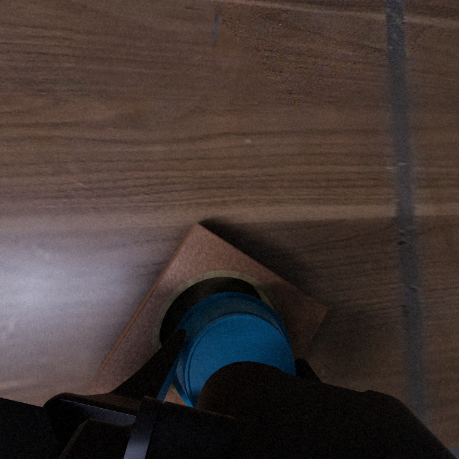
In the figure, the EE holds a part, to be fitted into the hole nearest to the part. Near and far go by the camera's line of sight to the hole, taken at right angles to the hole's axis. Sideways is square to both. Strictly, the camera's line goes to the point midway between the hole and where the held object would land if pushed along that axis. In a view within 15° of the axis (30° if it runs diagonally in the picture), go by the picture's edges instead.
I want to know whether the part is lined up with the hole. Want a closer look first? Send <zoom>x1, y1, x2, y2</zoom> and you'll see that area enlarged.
<zoom>80, 200, 330, 450</zoom>
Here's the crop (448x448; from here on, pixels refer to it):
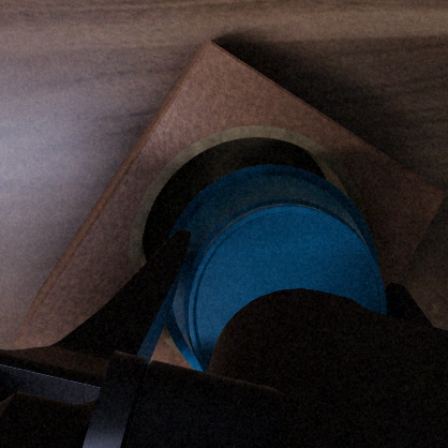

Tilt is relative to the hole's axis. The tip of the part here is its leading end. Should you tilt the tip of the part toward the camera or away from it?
toward

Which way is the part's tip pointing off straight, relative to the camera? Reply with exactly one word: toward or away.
away

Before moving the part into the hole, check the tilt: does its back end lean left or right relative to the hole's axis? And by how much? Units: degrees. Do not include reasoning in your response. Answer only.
Left, 0.2 deg

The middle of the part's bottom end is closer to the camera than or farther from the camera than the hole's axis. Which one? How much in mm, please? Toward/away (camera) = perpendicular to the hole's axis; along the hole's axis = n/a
Farther, 8.9 mm

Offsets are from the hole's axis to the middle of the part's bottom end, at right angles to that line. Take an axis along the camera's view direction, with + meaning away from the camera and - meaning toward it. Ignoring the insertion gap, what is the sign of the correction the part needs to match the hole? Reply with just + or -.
-

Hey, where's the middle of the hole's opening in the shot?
(253, 247)

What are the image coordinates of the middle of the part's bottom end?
(271, 276)

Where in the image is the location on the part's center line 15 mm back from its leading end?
(276, 286)

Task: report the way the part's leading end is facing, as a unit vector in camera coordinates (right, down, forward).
[-0.11, 0.18, 0.98]

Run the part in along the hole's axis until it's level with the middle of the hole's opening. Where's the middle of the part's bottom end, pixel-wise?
(266, 267)

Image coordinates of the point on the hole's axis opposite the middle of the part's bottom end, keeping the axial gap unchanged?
(257, 255)
